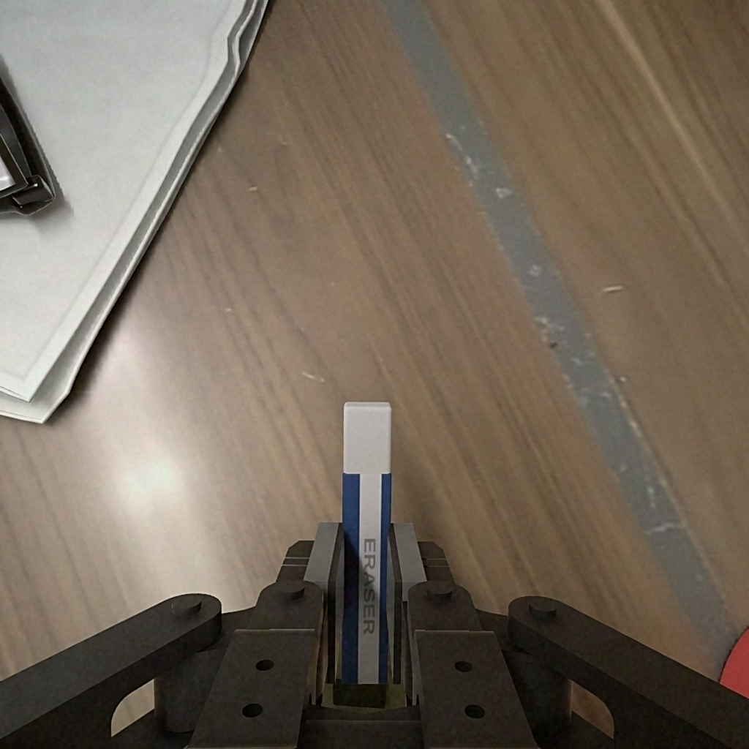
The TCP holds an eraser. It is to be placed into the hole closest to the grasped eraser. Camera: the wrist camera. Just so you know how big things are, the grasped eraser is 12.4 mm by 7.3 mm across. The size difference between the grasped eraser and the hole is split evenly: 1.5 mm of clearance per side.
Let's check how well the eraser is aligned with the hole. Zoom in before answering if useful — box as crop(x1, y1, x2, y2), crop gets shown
crop(230, 509, 470, 749)
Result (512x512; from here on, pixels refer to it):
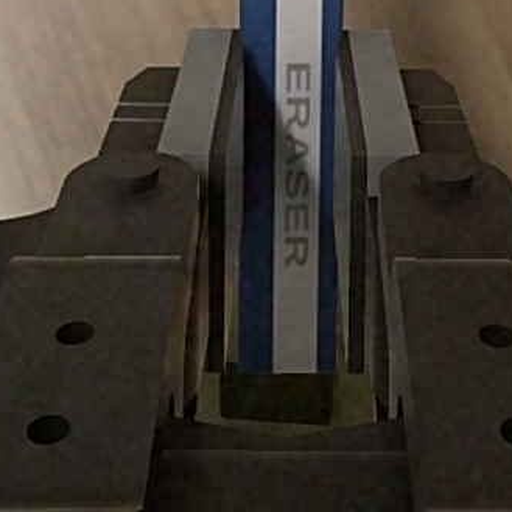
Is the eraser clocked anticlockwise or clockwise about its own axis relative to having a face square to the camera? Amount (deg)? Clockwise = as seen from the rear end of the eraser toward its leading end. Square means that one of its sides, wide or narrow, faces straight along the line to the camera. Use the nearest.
1° anticlockwise
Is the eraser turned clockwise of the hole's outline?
Yes.
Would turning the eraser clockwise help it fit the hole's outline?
No.
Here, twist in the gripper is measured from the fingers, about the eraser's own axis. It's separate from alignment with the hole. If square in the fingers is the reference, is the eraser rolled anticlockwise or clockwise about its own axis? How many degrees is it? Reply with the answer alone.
1° anticlockwise
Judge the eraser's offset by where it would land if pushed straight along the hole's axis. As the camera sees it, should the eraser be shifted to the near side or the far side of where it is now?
the near side
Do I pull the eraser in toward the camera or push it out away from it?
Pull it in toward the camera, 2 mm.
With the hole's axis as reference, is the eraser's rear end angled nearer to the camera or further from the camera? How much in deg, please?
1° nearer
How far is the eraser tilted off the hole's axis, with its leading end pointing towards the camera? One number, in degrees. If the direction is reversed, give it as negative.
-1
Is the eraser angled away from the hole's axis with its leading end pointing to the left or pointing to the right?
right
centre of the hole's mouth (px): (280, 393)
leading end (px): (286, 356)
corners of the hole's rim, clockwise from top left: (219, 361), (337, 369), (345, 427), (219, 418)
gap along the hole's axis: 4 mm
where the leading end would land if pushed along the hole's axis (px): (283, 383)
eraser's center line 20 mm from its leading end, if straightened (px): (307, 209)
